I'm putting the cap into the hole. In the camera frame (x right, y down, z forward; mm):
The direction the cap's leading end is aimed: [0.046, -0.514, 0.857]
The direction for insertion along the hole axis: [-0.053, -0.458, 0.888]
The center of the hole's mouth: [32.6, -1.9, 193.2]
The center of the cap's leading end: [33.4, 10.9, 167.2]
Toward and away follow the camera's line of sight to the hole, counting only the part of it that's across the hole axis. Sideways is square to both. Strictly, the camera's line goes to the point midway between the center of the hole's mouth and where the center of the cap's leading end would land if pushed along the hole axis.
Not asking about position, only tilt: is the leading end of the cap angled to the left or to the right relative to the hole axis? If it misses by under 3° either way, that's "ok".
Right
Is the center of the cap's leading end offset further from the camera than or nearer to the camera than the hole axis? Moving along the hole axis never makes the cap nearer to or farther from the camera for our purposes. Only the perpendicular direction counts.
Nearer
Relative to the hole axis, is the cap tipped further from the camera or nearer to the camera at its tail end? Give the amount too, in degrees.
1° further
